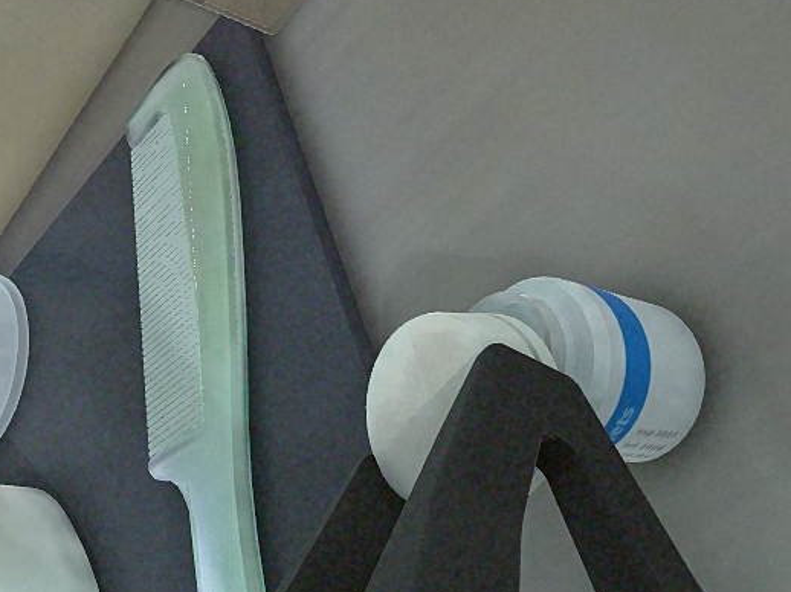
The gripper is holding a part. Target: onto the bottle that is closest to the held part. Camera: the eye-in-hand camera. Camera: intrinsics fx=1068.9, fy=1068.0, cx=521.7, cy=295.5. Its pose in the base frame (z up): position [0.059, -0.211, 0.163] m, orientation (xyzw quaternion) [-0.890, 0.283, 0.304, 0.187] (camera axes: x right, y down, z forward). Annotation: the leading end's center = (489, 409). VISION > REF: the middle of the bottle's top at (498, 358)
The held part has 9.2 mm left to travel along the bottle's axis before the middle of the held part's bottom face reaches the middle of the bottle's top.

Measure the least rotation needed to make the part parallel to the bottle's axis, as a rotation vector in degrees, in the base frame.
[-5, 4, 0]

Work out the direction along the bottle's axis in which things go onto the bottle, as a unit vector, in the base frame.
[0.00, 0.00, -1.00]

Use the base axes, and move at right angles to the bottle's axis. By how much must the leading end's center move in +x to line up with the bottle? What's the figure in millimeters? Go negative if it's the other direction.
-1.0

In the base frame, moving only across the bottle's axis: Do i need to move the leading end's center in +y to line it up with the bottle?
yes

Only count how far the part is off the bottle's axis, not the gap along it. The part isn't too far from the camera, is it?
No, it isn't.

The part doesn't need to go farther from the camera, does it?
Yes, it does.

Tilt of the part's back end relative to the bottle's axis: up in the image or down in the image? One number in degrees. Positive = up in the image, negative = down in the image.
-6

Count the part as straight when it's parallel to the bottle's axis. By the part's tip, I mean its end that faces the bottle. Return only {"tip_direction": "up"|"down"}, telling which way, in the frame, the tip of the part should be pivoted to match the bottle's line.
{"tip_direction": "down"}

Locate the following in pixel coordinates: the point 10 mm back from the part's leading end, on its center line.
(440, 410)

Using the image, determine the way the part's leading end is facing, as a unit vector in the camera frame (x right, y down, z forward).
[0.65, 0.06, 0.76]

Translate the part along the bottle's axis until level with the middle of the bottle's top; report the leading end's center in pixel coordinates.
(530, 414)

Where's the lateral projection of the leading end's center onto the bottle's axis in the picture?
(457, 350)

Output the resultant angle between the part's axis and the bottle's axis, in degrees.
6°
